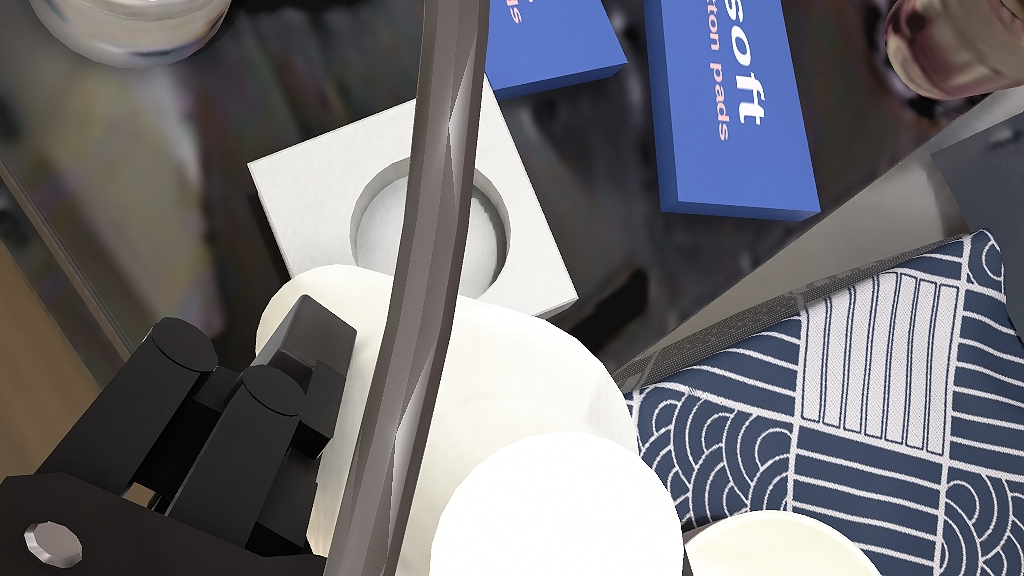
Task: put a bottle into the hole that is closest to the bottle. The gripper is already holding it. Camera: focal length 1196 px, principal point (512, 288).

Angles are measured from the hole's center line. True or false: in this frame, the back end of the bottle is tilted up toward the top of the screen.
False
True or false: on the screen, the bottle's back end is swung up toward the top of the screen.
False
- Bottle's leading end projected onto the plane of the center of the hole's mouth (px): (342, 348)
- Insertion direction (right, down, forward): [-0.05, 0.10, 0.99]
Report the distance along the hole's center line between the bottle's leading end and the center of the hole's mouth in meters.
Unclear when looking along the axis: roughly 0.0000 to 0.0160 m. A side view would settle it.
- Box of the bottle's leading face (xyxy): [255, 264, 419, 427]
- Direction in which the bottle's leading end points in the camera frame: [-0.24, -0.05, 0.97]
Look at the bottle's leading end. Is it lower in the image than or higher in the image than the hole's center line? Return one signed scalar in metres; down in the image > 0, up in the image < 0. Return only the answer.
+0.0308
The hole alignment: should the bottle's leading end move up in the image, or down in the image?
Up
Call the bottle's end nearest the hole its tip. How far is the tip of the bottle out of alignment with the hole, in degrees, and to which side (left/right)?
11 degrees, left
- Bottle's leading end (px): (339, 346)
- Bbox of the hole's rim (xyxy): [349, 154, 510, 313]
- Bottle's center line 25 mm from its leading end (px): (349, 356)
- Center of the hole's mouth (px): (430, 233)
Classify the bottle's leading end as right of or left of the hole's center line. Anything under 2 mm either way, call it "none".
Left
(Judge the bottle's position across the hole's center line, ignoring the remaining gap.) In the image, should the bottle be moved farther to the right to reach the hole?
Yes
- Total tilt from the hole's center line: 14°
